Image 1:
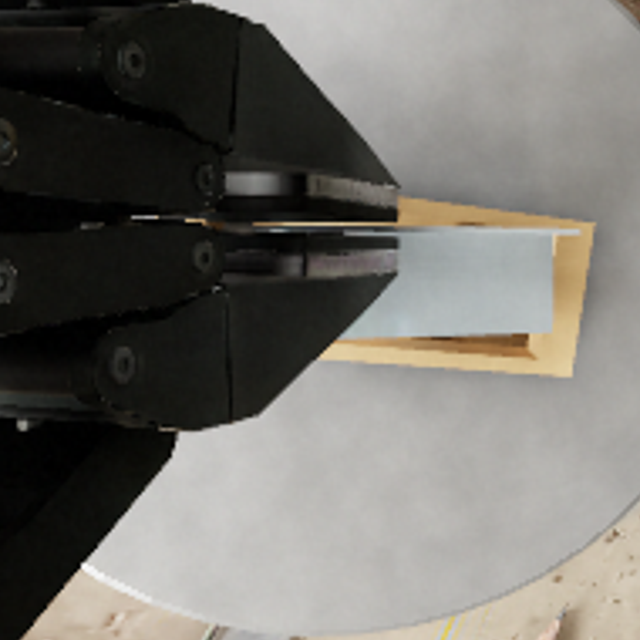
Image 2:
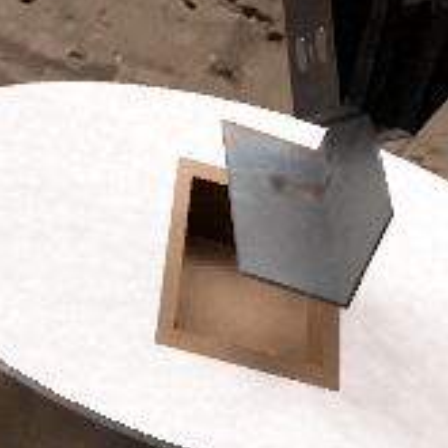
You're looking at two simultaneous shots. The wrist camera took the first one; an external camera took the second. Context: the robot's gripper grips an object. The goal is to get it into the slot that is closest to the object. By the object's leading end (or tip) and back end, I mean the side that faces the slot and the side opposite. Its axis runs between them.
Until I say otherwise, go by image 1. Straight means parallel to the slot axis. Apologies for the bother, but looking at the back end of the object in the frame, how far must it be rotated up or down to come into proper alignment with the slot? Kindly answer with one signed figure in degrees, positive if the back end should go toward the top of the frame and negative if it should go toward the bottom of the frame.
-7°
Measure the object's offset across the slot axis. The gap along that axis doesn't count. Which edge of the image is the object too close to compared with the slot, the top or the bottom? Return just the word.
top
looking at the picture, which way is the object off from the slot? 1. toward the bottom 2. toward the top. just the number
2
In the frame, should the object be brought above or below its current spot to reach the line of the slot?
Below
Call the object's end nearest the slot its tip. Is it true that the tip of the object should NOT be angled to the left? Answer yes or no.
yes
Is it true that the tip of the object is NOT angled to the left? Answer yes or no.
no
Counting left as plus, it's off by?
-1.2 mm
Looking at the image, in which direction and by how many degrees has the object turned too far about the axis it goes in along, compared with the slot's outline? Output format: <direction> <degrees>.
counterclockwise 7
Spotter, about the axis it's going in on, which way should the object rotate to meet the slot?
Clockwise
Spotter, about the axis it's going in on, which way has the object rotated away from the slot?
Counterclockwise
